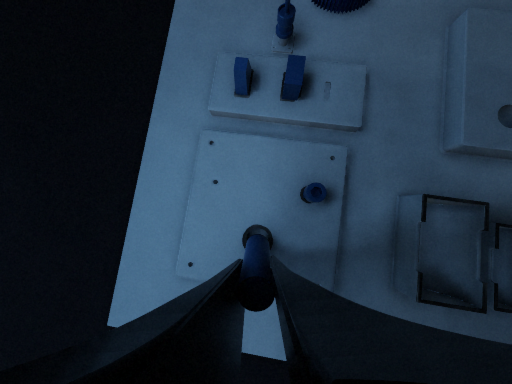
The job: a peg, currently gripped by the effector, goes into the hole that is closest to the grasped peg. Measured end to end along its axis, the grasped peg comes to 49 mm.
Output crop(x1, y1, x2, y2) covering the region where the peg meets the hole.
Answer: crop(200, 200, 310, 310)
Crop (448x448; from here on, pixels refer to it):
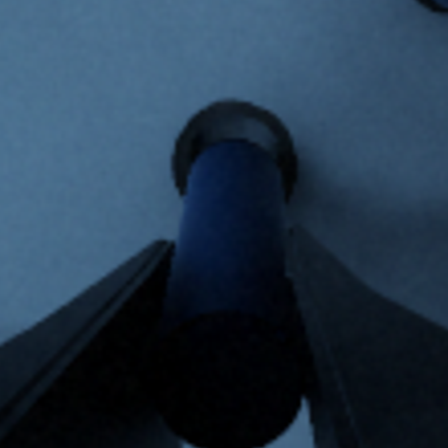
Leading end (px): [235, 181]
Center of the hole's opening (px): [235, 165]
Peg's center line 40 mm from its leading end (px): [229, 330]
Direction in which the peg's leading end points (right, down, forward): [0.03, -0.11, 0.99]
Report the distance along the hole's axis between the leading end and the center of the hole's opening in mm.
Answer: Unclear when looking along the axis: roughly 0 to 5 mm. A side view would help.
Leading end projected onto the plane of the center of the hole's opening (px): [235, 179]
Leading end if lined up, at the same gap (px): [234, 167]
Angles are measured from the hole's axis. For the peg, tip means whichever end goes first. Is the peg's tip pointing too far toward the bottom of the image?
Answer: No
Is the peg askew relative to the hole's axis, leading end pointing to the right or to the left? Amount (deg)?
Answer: Left, 1°
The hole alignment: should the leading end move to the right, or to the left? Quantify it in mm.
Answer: Left, 0.1 mm
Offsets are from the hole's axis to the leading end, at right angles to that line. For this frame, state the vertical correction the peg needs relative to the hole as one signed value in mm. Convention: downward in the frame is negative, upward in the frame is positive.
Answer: +2.4 mm
